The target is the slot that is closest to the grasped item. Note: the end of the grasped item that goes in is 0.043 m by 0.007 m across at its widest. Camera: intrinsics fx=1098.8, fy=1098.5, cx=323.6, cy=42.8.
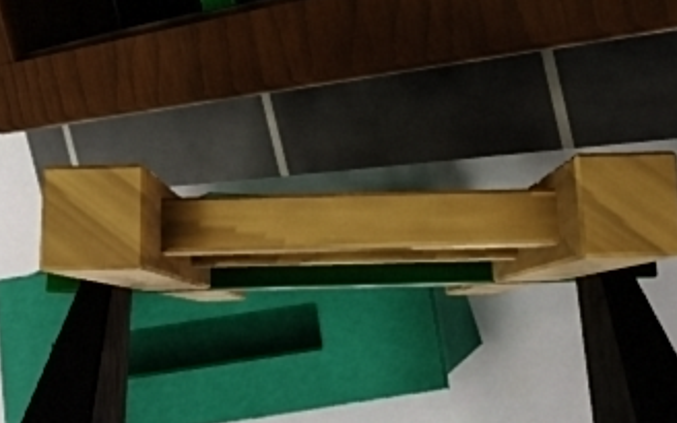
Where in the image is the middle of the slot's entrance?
(186, 345)
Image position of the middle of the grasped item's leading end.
(344, 272)
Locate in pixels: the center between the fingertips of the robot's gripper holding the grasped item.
(351, 213)
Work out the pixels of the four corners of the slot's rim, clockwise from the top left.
(51, 342), (316, 301), (322, 349), (56, 390)
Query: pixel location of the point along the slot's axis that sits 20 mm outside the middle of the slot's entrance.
(168, 355)
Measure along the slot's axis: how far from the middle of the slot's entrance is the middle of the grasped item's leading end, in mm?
Unclear when looking along the axis: about 10 to 30 mm. A look from the side would settle it.
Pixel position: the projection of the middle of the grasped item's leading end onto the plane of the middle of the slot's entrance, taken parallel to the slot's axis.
(343, 272)
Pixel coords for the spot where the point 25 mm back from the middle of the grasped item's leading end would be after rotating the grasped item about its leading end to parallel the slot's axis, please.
(346, 272)
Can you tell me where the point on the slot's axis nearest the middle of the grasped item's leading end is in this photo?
(167, 355)
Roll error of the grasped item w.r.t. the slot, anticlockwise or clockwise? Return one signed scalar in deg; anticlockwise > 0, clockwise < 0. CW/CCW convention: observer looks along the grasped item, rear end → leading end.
-7
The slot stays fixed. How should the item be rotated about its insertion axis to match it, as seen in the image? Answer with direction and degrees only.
counterclockwise 7 degrees
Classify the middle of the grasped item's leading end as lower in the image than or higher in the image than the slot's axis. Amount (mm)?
12 mm higher
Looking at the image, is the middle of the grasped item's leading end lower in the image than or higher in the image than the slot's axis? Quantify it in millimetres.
12 mm higher
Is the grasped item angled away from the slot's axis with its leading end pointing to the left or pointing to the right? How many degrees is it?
0 degrees
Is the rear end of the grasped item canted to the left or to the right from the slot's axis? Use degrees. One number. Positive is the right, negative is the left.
0
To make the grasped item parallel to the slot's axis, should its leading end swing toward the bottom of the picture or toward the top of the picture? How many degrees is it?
3 degrees up
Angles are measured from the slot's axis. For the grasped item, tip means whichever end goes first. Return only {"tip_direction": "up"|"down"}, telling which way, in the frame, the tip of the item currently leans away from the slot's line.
{"tip_direction": "down"}
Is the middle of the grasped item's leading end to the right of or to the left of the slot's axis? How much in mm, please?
26 mm right
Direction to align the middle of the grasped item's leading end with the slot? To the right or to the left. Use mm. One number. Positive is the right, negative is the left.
-26
